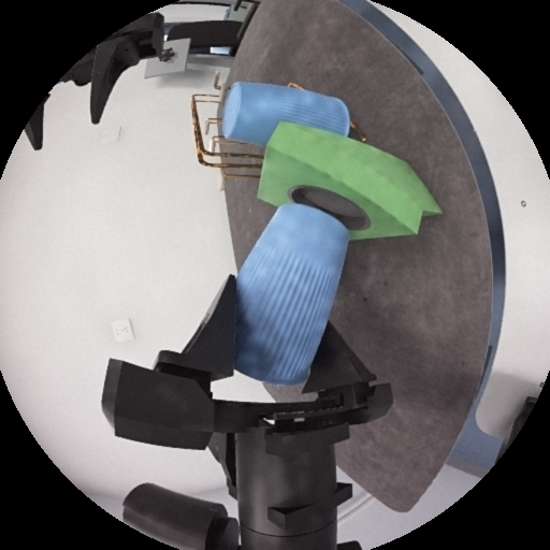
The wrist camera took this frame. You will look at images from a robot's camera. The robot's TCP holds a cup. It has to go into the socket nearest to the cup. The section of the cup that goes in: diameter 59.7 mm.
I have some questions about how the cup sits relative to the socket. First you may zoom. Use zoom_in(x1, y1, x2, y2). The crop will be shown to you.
zoom_in(170, 120, 440, 390)
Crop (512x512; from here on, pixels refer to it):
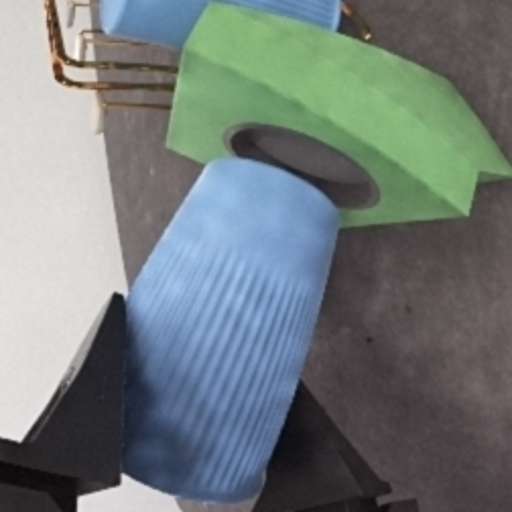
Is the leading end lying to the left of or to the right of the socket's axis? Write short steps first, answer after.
Leading end at (273, 194), socket at (300, 170)
Gap along the axis ≈ 15.3 mm
Pushed straight in, it lands at (286, 161)
Its miss has a component of 15.7 px to the left
Scale that way ≈ 2.44 px/mm
Offset = 15.7 / 2.44 = 6.4 mm
Final answer: Left
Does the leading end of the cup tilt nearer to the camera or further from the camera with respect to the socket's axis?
Further
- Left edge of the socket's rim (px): (230, 142)
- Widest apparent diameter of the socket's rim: 152 px
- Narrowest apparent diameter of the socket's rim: 53 px
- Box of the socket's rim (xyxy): [230, 128, 371, 205]
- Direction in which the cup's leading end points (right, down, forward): [0.40, -0.92, 0.02]
